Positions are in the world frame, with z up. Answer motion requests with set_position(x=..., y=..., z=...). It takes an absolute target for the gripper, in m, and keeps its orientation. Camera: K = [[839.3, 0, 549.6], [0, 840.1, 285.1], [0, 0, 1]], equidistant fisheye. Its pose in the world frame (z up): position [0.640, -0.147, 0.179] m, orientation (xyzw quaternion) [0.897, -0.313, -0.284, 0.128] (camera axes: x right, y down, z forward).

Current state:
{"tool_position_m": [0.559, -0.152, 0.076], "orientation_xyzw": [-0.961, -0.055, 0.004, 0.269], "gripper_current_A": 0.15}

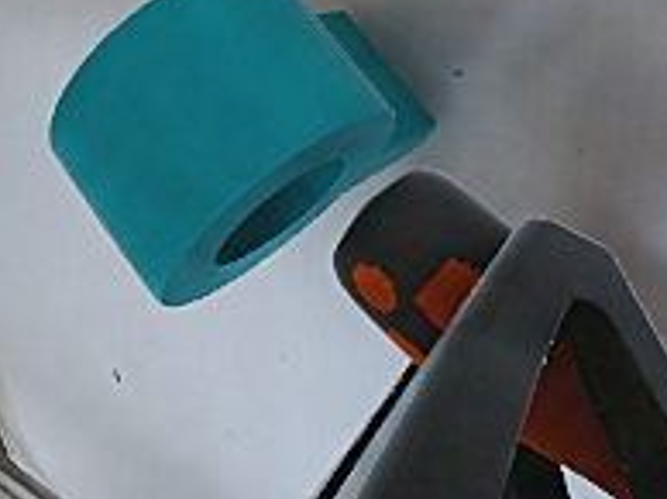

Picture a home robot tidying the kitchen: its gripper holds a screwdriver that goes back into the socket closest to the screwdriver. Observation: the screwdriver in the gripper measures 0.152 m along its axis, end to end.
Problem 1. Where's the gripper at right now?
[0.559, -0.152, 0.076]
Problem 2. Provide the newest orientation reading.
[-0.961, -0.055, 0.004, 0.269]
